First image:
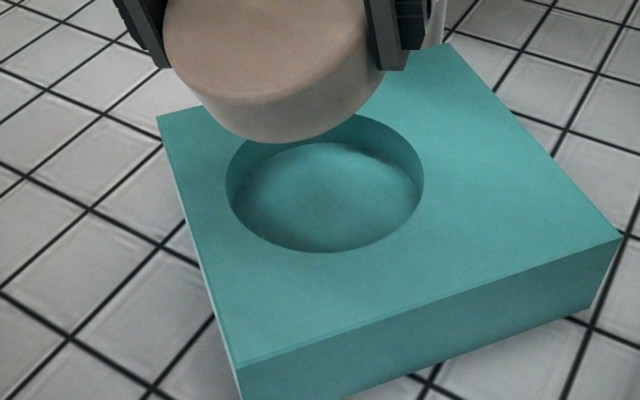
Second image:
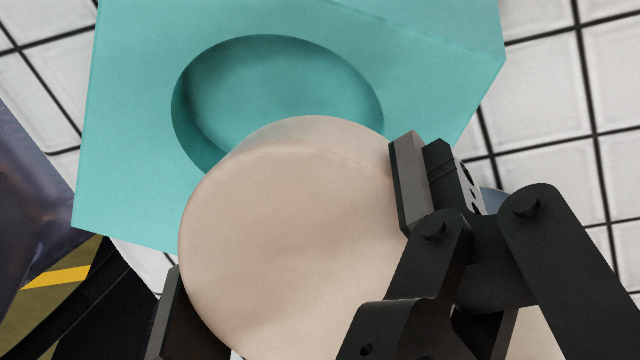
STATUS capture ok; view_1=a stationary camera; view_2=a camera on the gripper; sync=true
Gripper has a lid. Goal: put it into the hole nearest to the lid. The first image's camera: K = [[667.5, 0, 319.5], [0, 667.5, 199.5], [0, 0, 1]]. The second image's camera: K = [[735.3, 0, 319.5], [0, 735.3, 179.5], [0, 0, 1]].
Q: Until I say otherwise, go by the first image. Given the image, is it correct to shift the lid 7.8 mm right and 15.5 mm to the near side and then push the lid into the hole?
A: Not yet. Tilt the lid's back end 15 degrees right and 19 degrees to the far side, pivoting on its leading end. Then make that move, and slide it straight in.
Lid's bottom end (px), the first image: [292, 52]
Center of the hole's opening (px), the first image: [324, 175]
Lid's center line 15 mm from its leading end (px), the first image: [276, 23]
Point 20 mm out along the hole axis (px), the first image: [322, 130]
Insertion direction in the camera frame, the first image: [0.03, 0.68, 0.73]
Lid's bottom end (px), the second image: [319, 227]
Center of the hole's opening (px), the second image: [277, 127]
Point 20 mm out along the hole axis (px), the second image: [267, 169]
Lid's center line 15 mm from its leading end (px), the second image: [308, 249]
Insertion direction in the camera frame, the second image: [0.10, -0.68, 0.73]
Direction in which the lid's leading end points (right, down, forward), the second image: [0.19, -0.32, 0.93]
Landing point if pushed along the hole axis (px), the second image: [331, 137]
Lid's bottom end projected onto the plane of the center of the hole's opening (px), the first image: [299, 145]

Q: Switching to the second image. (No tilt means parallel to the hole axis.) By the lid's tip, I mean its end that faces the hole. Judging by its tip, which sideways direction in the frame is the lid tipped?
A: Right
